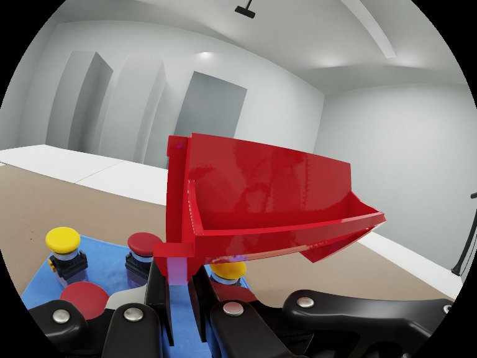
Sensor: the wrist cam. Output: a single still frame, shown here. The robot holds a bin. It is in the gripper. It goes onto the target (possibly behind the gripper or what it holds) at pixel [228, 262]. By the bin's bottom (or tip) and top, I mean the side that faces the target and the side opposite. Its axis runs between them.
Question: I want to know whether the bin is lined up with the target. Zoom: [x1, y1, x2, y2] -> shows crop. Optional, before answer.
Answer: [110, 100, 350, 340]
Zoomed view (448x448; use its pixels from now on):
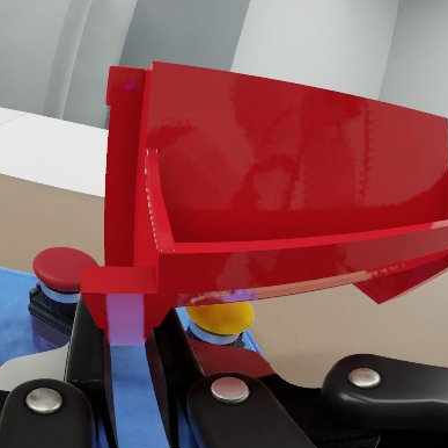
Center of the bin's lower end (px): [220, 241]
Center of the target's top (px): [221, 303]
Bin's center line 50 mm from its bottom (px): [231, 144]
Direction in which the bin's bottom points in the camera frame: [-0.13, 0.98, 0.13]
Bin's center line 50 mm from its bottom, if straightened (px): [246, 147]
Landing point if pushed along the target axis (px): [203, 299]

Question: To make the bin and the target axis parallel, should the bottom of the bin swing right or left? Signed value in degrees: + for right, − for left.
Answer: -8

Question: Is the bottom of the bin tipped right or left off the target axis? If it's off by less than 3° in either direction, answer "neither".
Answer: Right
